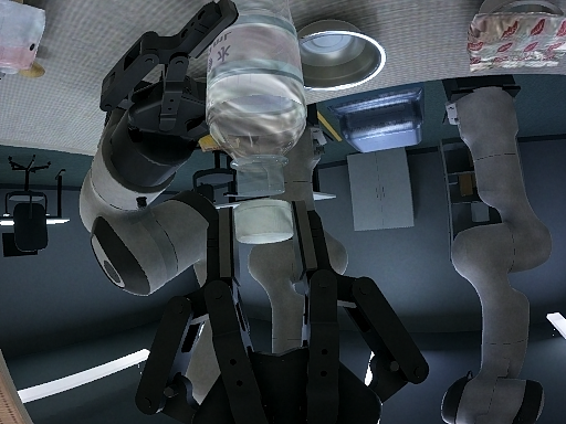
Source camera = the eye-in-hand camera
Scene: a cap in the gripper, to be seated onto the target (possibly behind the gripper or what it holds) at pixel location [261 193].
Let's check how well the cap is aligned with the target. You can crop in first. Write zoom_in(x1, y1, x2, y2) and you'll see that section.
zoom_in(200, 150, 320, 270)
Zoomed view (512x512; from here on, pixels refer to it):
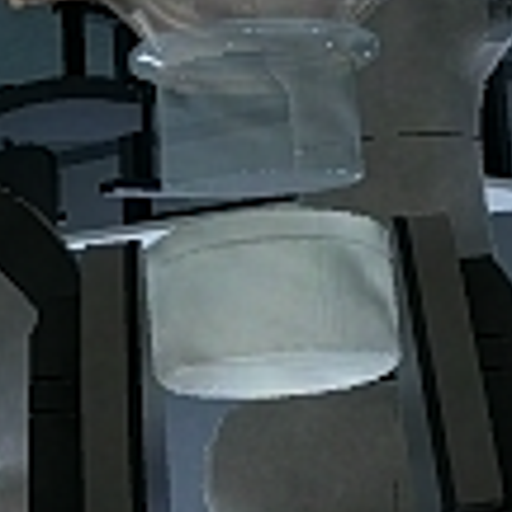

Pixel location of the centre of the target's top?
(262, 186)

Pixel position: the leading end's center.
(267, 249)

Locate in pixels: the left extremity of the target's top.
(161, 194)

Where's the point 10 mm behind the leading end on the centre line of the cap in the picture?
(273, 327)

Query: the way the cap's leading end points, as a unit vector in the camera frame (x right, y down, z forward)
[-0.10, -0.96, 0.27]

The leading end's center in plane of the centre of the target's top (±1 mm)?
No

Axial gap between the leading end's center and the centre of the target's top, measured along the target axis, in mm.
7.9 mm

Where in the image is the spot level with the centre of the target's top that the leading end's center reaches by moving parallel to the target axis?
(262, 186)

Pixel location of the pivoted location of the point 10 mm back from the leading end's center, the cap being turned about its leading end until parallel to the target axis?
(273, 329)

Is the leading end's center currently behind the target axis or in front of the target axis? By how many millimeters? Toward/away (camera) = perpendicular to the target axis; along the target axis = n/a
Hard to tell from this view: somewhere between 11.0 mm in front and 11.0 mm behind. A closer look or another angle would help.

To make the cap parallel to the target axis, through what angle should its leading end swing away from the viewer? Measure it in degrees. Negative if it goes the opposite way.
-14

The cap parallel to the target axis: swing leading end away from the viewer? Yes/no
No
